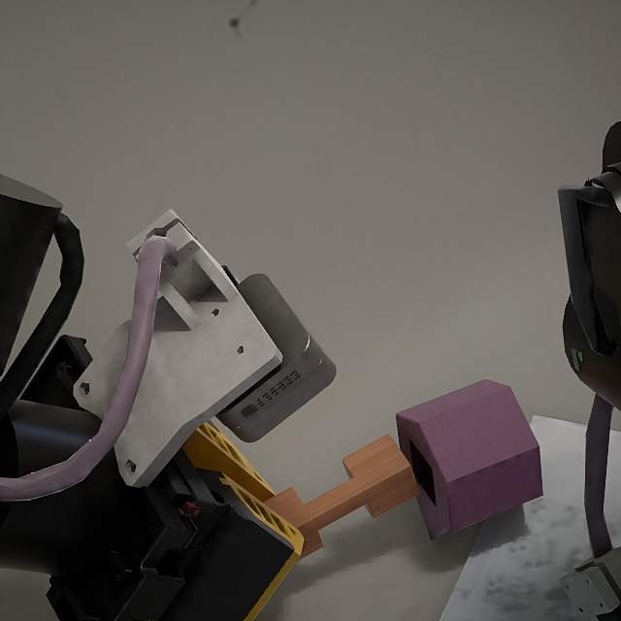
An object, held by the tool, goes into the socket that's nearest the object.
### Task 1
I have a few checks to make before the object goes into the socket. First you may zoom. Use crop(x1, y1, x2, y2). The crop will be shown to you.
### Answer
crop(270, 360, 500, 590)
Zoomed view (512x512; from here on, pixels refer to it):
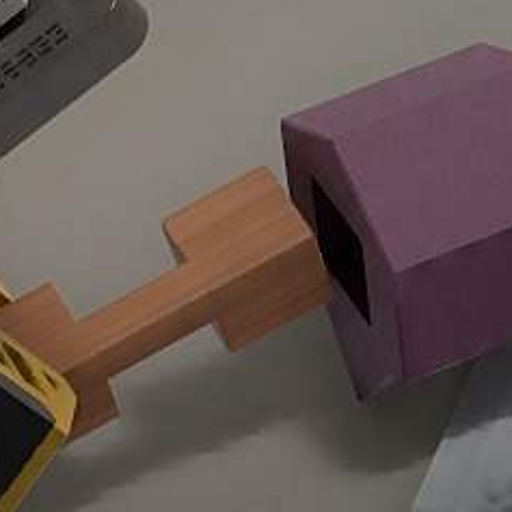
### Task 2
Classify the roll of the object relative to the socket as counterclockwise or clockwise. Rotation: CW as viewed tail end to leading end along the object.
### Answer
clockwise
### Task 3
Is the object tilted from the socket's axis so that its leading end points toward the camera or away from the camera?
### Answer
toward
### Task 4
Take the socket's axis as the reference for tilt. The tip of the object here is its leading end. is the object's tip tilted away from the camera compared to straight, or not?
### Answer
no
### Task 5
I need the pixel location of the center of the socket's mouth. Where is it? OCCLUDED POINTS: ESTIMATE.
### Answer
(340, 250)
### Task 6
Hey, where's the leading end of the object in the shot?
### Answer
(301, 229)
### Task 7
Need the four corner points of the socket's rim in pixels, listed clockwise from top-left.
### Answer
(309, 171), (361, 242), (371, 329), (320, 258)
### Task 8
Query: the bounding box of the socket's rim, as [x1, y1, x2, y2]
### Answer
[309, 171, 371, 329]
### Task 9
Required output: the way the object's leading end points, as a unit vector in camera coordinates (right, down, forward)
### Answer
[0.87, -0.47, 0.12]
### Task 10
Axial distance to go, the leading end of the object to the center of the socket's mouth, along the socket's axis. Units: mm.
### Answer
5 mm
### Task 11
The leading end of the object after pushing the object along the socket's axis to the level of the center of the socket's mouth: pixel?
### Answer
(325, 220)
